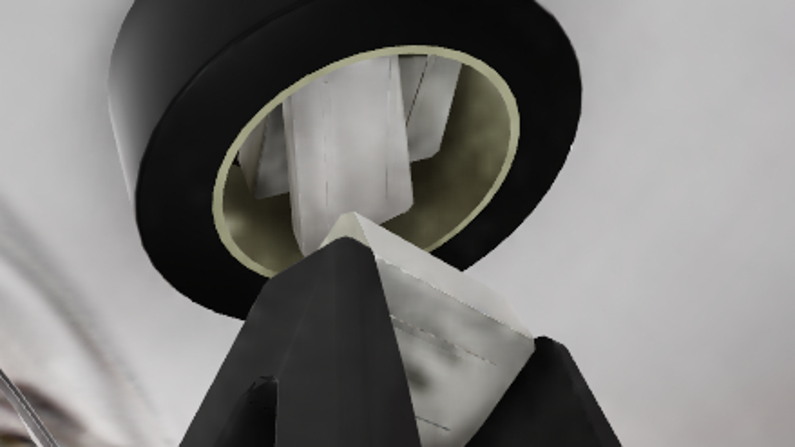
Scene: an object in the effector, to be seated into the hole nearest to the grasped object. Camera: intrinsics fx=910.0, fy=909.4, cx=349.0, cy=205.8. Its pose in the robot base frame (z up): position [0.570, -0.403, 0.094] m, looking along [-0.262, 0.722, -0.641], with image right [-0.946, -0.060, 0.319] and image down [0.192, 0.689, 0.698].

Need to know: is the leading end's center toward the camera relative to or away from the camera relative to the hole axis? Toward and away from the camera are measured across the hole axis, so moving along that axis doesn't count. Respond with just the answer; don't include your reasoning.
away
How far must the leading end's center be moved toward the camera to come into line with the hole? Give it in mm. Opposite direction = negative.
5
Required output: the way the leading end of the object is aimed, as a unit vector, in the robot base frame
[-0.08, 0.25, -0.96]
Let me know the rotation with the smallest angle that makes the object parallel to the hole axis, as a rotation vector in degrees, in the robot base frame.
[-15, -5, 0]
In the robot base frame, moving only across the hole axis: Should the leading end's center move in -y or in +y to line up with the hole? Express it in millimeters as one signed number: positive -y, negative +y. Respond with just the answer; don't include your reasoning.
7
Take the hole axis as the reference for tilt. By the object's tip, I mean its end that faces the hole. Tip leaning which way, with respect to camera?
Away from the camera.
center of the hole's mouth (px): (371, 179)
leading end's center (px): (390, 323)
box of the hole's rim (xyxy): [223, 54, 510, 279]
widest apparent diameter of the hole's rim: 305 px
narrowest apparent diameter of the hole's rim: 201 px
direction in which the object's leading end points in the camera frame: [-0.25, -0.52, 0.82]
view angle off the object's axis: 42.7°
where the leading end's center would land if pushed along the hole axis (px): (345, 221)
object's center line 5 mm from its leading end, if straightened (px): (406, 358)
